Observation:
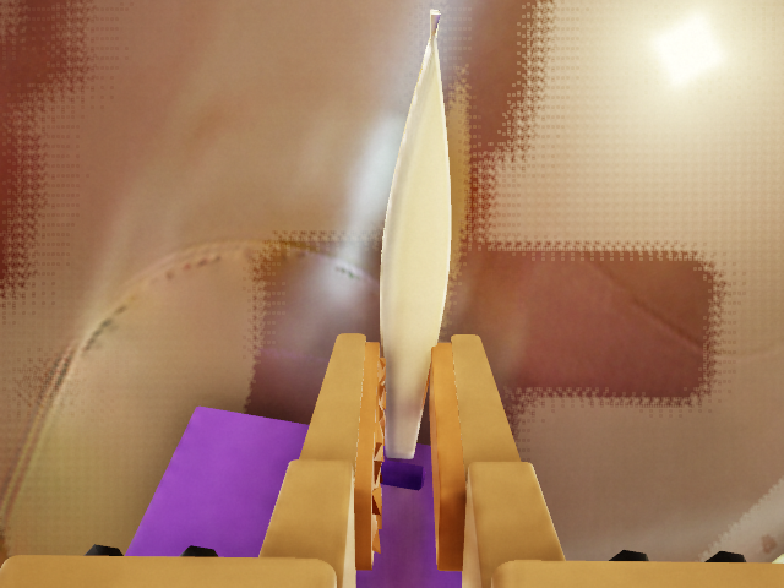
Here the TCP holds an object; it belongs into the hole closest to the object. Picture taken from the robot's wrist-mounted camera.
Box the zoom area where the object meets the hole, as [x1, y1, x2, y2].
[270, 270, 510, 510]
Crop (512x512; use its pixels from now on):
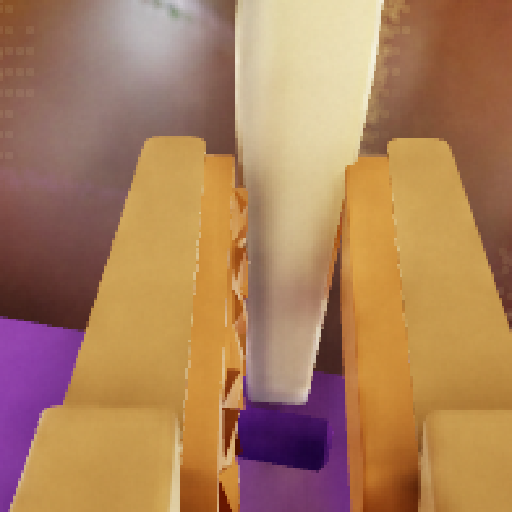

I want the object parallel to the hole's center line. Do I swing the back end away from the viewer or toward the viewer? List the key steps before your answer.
If it were straight, the object would be seen about 39° from end-on
It's seen about 50° from end-on
Its back end leans 50 - 39 = 11° away from the viewer, so its leading end points toward the viewer
Answer: toward

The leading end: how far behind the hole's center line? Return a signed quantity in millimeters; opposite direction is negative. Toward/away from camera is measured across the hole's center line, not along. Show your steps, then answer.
Leading end at [277, 396], hole at [267, 435]
Gap along the axis ≈ 2.8 mm
Pushed straight in, it lands at [275, 419]
Its miss has a component of 17.0 px away from the viewer
Scale that way ≈ 10.62 px/mm
Offset = 17.0 / 10.62 = 1.6 mm
Answer: 1.6

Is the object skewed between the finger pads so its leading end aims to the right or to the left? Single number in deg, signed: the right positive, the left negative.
-3

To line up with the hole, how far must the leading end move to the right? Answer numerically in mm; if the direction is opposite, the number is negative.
-0.5

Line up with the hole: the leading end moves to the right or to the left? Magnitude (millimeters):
0.5 mm left

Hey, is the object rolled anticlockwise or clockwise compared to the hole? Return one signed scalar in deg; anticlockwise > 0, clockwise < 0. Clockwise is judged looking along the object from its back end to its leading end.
9

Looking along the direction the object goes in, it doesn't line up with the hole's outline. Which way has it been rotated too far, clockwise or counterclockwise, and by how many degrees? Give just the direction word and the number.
counterclockwise 9

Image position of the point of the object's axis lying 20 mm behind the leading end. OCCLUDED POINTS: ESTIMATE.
[295, 172]

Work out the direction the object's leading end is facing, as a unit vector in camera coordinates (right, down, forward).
[-0.06, 0.87, 0.48]

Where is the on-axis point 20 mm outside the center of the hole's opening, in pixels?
[282, 254]

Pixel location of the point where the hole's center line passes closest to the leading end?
[269, 412]
